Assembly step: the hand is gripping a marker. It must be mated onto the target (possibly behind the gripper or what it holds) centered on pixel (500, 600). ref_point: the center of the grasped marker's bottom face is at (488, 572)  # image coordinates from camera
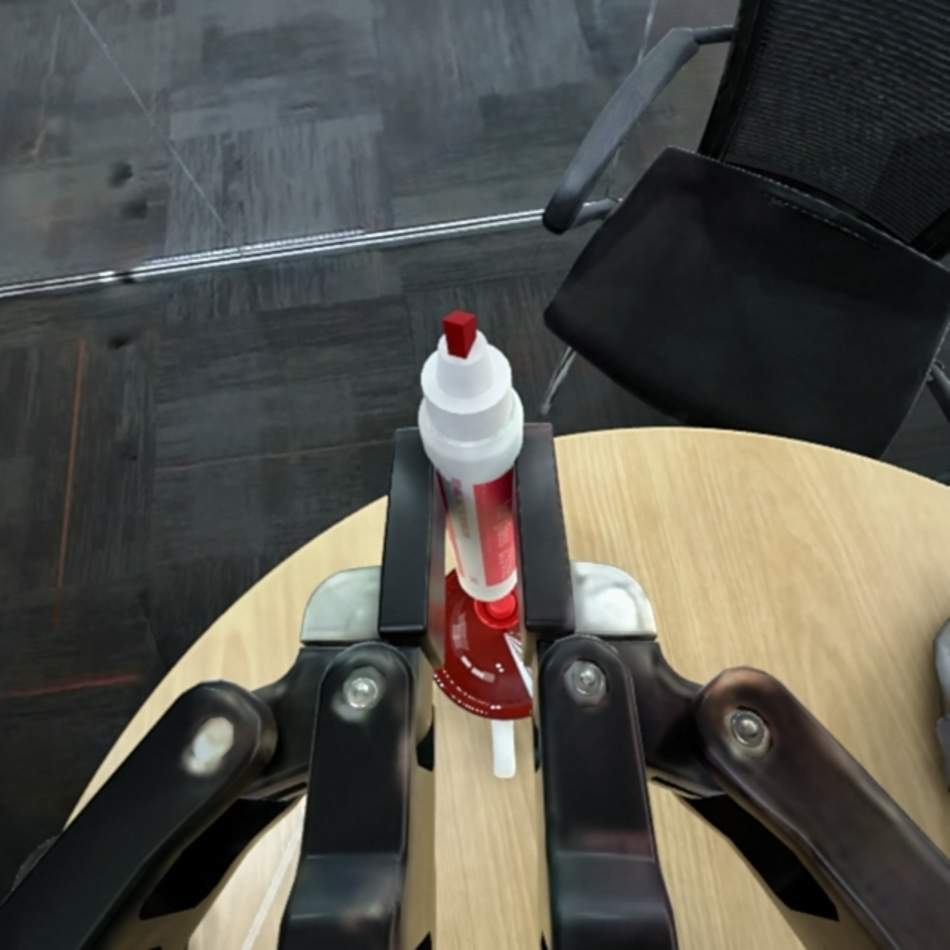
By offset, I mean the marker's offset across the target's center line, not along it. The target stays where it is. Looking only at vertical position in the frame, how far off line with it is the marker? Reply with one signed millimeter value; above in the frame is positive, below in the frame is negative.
+6.0 mm
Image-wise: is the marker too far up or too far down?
Too far up
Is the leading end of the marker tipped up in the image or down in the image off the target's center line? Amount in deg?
down, 8°
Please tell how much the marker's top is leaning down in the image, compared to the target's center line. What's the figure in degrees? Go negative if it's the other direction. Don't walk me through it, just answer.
-8
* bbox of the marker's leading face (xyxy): [458, 544, 517, 601]
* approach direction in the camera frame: [0.05, 0.31, 0.95]
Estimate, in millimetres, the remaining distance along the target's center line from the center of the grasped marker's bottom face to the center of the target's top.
Hard to tell when looking along the axis: probably 11 to 31 mm. A look from the side would help.
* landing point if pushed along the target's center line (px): (490, 582)
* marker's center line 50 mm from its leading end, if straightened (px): (482, 541)
